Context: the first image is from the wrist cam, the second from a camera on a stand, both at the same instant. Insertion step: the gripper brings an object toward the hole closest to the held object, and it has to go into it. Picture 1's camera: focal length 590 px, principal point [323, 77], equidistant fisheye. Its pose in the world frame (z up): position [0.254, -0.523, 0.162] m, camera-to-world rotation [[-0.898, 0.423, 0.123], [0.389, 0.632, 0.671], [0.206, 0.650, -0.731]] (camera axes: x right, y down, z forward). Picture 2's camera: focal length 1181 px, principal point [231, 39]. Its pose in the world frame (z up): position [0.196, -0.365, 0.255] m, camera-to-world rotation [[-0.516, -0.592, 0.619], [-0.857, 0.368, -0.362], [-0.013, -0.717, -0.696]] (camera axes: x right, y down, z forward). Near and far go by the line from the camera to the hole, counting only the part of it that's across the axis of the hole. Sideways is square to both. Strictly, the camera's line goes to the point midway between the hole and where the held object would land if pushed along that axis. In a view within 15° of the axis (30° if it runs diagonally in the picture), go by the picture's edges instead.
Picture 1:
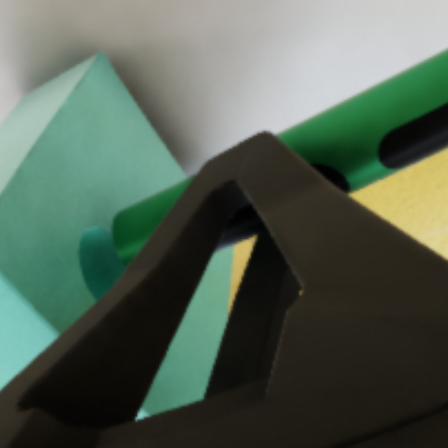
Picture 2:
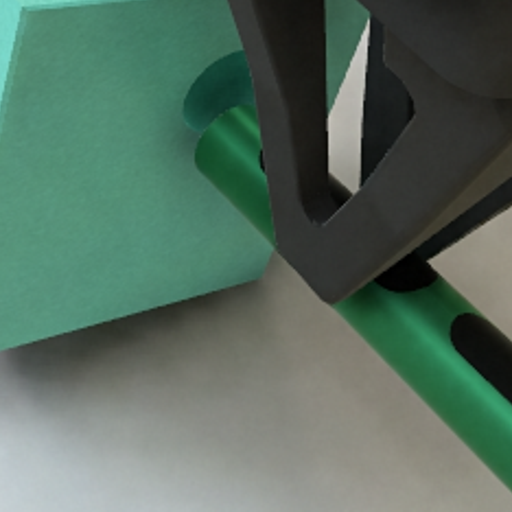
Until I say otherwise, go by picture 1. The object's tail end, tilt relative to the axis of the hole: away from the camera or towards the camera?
towards

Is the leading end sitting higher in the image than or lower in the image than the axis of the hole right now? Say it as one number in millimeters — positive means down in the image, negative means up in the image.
-3.1

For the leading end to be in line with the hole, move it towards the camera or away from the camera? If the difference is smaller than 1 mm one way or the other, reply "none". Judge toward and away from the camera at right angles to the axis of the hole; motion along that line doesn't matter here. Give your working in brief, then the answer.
Picture 1: leading end at [135, 244], hole at [109, 270]
Picture 2: leading end at [227, 138], hole at [228, 92]
Let g be the gap along the axis, d the offset away from picture 1's camera, and s the offset downward in picture 1
s ≈ -3.1 mm
In picture 1 it looks 7.4 mm out along the axis: 0.83 g + 0.55 d + 0.01 s = 7.4
In picture 2 it looks -5.5 mm across the axis (right is positive): -0.97 d - 0.24 s = -5.5
Solving: g = 4.7 mm, d = 6.4 mm
Answer: towards
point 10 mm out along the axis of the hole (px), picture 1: [146, 255]
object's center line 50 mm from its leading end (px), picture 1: [340, 150]
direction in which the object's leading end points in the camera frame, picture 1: [-0.87, 0.45, 0.22]
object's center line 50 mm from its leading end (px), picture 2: [414, 320]
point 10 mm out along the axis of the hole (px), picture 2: [257, 126]
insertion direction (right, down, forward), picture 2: [-0.52, -0.59, 0.62]
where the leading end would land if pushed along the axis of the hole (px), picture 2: [215, 122]
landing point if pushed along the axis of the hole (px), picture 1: [118, 251]

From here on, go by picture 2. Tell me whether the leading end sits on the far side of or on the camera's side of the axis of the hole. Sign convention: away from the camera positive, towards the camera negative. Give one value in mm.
+4.6

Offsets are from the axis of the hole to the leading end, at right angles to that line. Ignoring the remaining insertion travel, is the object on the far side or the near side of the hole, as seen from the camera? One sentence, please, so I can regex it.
It is on the far side.
